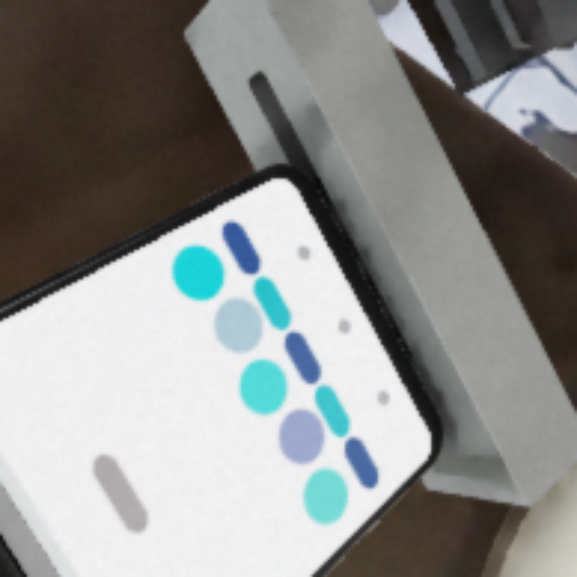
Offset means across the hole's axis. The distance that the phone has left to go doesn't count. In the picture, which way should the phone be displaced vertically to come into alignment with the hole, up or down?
Up

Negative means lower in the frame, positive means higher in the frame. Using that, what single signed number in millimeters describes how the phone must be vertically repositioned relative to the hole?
+20.2 mm

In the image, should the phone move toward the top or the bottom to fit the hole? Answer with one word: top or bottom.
top

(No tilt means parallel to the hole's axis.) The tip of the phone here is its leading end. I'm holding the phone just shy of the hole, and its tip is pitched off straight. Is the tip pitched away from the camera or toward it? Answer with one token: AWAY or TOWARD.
AWAY
